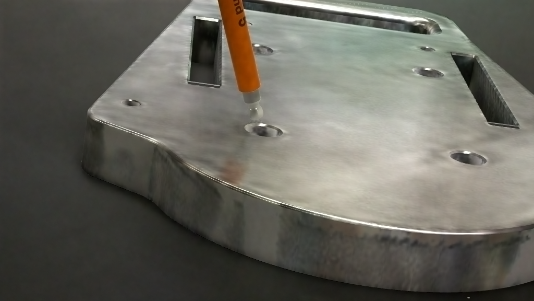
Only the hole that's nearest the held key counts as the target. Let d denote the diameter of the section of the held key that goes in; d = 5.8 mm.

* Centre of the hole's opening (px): (263, 130)
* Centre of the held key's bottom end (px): (256, 117)
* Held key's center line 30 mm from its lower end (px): (237, 37)
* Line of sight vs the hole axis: 71.3 degrees
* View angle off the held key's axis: 65.6 degrees
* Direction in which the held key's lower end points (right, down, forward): [0.20, 0.88, 0.44]
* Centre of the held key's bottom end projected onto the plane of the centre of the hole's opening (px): (255, 125)
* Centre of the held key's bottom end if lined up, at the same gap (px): (264, 122)
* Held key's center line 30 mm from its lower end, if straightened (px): (269, 32)

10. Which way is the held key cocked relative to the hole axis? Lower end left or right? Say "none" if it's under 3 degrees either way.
Right

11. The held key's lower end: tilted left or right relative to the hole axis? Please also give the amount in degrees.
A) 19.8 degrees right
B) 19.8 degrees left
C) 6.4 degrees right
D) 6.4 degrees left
A

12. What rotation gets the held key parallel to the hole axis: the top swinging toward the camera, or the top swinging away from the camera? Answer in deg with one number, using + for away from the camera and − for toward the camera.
7.9

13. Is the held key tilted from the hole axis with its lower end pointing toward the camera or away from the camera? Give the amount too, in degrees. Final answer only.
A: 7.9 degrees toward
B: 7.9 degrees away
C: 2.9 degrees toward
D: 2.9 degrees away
B

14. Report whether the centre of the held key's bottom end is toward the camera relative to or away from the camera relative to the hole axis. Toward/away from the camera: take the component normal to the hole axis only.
Away
